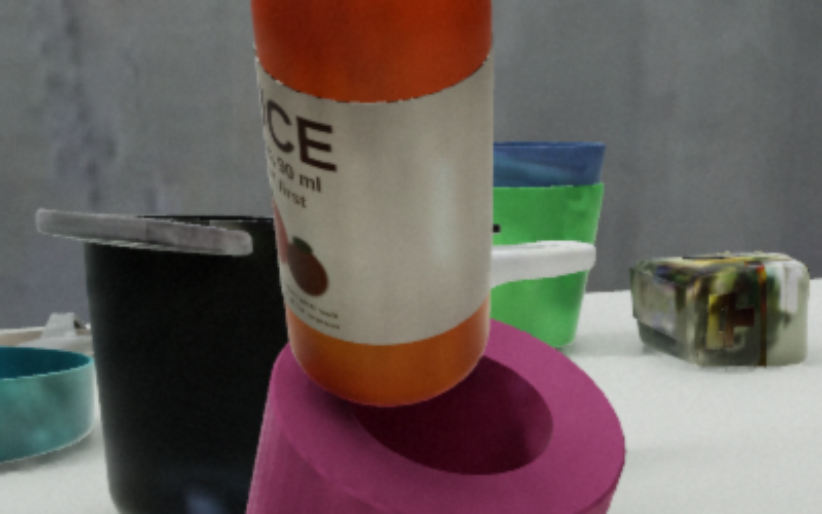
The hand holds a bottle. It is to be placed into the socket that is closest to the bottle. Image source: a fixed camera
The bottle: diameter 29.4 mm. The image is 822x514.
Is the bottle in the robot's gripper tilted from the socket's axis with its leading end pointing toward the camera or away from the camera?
away
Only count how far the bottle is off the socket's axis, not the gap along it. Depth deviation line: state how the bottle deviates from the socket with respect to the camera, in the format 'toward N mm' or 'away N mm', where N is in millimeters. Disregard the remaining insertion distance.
away 3.0 mm
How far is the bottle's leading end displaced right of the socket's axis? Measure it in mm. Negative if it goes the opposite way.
-10.5
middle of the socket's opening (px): (451, 406)
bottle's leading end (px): (390, 355)
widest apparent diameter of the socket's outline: 209 px
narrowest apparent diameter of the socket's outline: 122 px
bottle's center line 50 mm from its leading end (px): (374, 51)
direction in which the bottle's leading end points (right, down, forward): [0.01, 0.73, 0.69]
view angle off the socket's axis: 54°
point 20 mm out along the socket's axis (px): (483, 293)
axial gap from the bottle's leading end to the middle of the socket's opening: 3.8 mm
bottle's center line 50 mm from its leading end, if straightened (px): (467, 40)
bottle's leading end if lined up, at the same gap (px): (457, 385)
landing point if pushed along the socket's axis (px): (385, 376)
